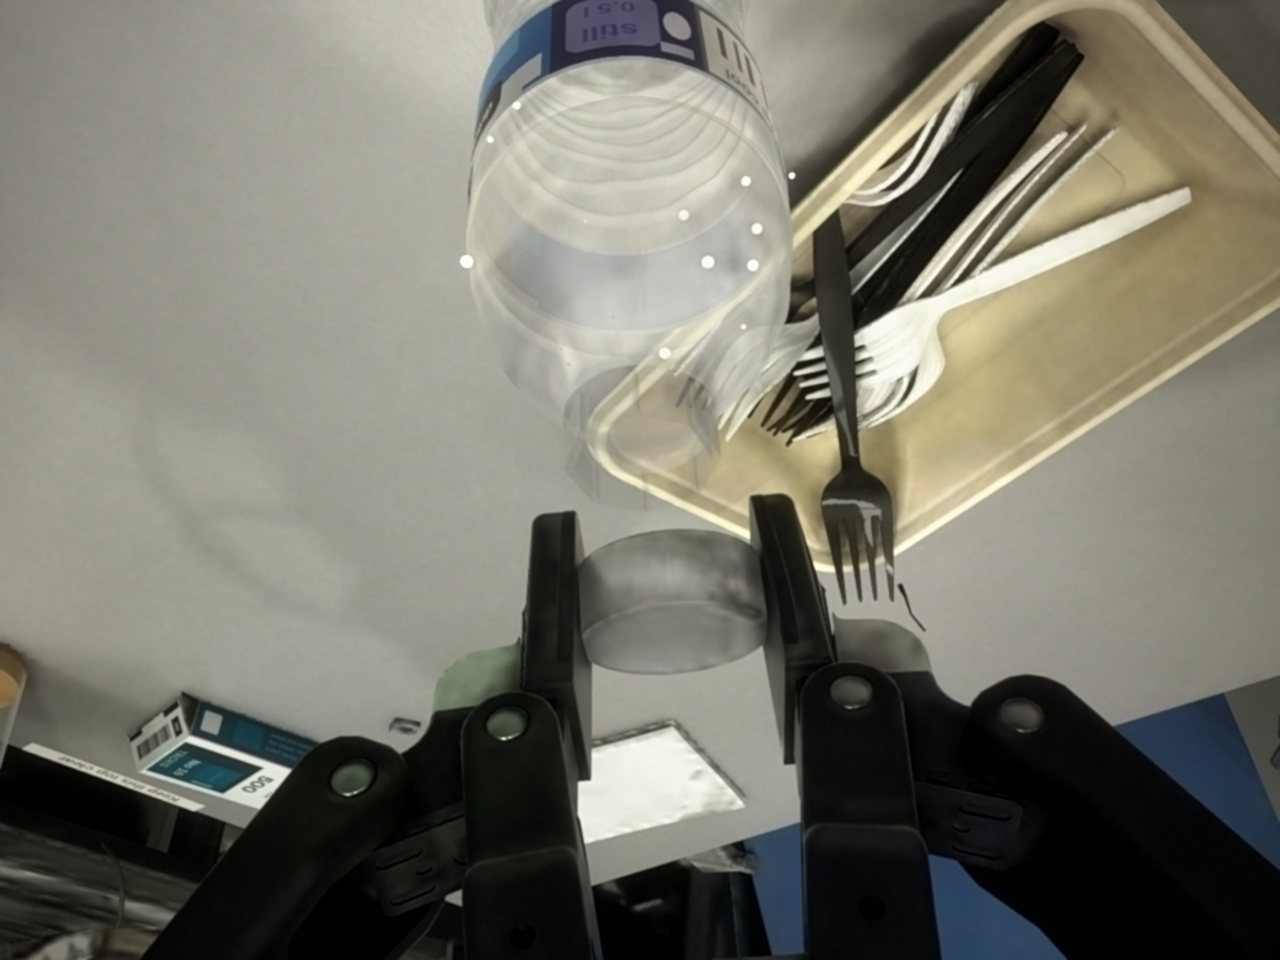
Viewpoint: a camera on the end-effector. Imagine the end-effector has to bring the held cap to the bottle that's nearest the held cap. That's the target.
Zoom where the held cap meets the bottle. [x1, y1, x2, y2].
[530, 370, 860, 700]
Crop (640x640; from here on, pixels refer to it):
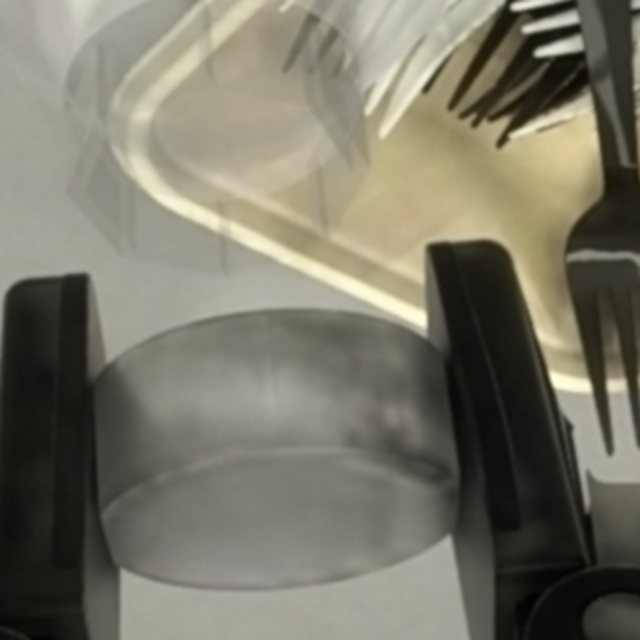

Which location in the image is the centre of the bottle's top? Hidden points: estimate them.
(217, 180)

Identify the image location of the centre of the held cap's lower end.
(267, 389)

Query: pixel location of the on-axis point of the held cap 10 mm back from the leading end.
(278, 504)

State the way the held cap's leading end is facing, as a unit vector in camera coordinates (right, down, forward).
[-0.07, -0.86, 0.51]

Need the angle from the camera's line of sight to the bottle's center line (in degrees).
48°

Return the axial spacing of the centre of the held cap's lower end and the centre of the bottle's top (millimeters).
11.8 mm

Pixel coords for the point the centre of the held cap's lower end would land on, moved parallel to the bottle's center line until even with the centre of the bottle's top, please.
(259, 275)

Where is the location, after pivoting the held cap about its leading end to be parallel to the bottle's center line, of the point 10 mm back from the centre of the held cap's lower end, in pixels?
(275, 494)

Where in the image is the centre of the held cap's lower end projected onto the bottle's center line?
(223, 296)

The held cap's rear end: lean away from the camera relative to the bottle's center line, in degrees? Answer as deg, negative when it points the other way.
10

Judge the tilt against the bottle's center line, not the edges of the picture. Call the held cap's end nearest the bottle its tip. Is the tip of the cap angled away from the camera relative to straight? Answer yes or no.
no

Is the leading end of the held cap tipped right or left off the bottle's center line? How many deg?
left, 1°

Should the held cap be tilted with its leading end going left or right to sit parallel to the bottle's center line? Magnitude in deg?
right, 1°

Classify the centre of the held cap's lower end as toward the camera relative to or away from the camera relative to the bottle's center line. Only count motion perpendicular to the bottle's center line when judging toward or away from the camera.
away
